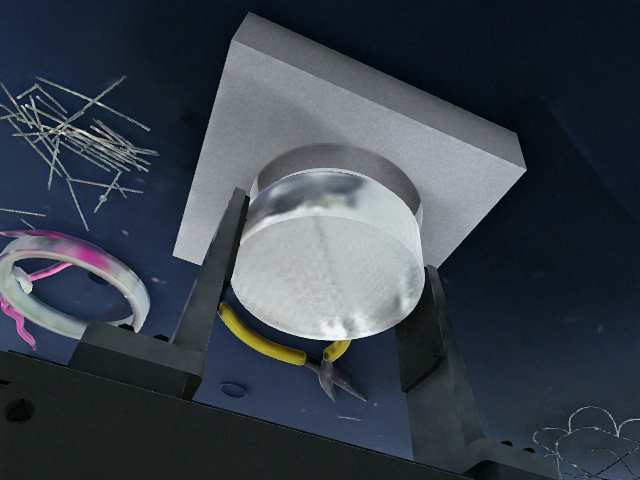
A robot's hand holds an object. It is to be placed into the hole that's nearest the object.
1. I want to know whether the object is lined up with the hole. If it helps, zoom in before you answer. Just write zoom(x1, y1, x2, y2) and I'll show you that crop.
zoom(220, 40, 530, 350)
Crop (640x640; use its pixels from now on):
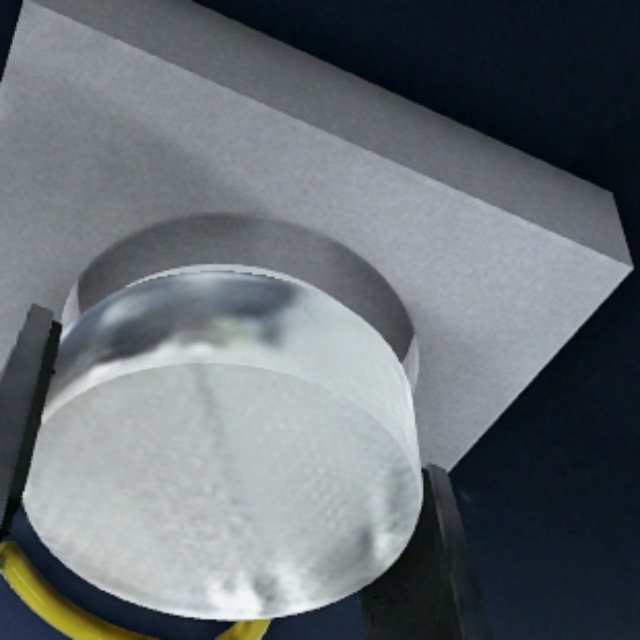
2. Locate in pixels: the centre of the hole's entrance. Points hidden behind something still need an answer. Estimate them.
(236, 364)
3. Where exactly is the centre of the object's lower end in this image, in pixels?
(225, 391)
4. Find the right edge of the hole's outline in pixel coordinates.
(413, 393)
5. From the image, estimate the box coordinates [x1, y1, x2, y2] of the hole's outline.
[60, 213, 418, 484]
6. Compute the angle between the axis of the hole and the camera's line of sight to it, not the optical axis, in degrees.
42.0°
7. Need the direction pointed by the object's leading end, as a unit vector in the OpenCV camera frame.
[0.07, -0.71, 0.70]
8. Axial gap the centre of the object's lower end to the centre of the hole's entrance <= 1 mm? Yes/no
No
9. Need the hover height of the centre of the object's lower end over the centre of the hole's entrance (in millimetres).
8.1 mm
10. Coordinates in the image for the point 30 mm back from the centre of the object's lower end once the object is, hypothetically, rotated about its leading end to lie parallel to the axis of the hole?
(206, 508)
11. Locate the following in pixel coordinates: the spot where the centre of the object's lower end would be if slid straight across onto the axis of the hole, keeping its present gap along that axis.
(231, 392)
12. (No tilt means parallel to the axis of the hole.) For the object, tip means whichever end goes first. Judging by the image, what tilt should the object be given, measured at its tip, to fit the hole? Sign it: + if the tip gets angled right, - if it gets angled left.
3.4°
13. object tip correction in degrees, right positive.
3.4
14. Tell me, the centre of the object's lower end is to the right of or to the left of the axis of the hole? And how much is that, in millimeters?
Left, 1.2 mm
